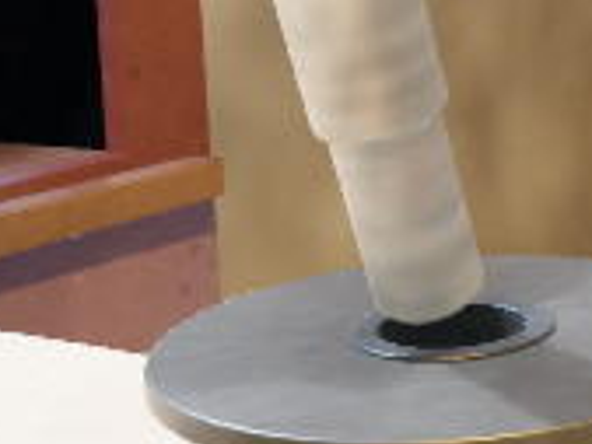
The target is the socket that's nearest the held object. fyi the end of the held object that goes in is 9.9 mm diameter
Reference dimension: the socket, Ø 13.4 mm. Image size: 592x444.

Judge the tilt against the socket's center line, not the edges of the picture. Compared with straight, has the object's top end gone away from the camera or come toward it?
Toward
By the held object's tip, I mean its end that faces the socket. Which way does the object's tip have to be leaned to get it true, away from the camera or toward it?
Toward
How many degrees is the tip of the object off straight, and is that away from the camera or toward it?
15°, away from the camera
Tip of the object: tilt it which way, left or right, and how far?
11° to the left
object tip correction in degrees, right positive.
-11
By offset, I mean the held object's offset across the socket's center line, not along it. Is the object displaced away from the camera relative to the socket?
No
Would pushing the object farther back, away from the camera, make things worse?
No
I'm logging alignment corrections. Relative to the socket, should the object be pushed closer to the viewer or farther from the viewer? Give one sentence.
It should be pushed farther from the viewer.
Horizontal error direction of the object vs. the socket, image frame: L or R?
L
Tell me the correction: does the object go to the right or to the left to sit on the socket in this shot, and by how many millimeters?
To the right, 2 millimeters
